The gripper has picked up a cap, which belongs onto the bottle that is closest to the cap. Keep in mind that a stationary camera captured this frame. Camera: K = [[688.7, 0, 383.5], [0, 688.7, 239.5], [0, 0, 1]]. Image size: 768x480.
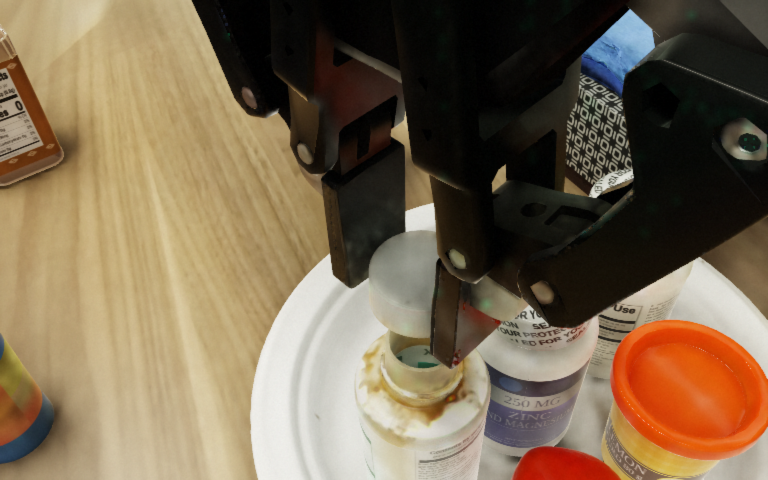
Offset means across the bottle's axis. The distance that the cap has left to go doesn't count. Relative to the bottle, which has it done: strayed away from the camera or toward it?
toward
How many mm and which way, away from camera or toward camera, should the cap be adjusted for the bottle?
3.7 mm away from the camera.
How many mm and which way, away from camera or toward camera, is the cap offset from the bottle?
3.7 mm toward the camera.
